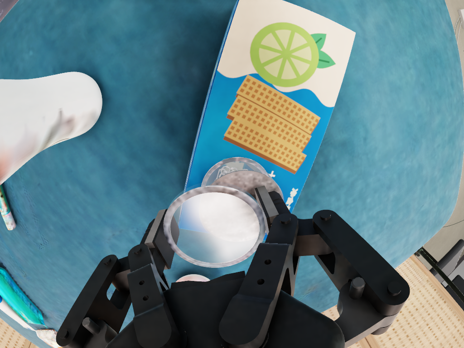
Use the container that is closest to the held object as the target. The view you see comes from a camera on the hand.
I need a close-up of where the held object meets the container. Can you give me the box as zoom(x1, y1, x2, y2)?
zoom(90, 60, 350, 320)
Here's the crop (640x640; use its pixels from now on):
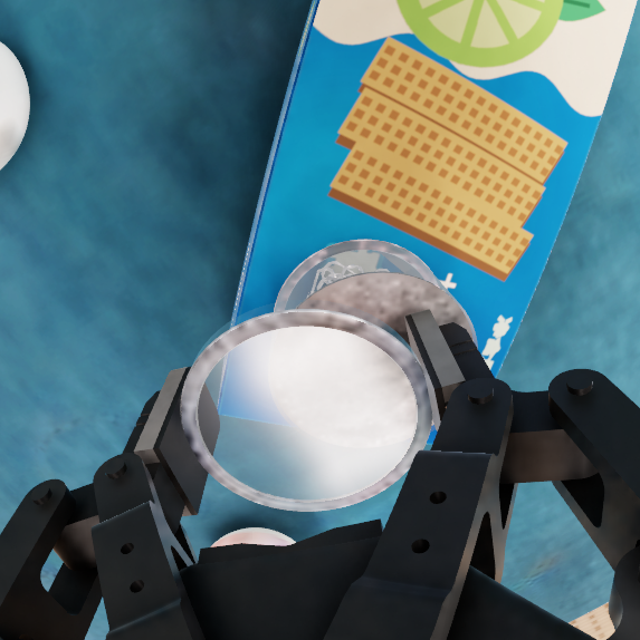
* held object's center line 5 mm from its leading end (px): (306, 422)
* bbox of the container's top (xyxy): [267, 270, 476, 449]
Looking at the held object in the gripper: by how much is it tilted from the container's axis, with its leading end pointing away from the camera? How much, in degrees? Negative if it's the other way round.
1
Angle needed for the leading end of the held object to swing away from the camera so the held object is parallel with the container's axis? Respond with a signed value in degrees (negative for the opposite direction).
-1
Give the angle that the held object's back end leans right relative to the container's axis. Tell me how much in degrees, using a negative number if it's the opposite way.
-3
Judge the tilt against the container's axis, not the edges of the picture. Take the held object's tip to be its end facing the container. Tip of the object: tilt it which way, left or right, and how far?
3° to the left
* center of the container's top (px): (375, 369)
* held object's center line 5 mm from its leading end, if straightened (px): (308, 422)
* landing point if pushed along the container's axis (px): (303, 376)
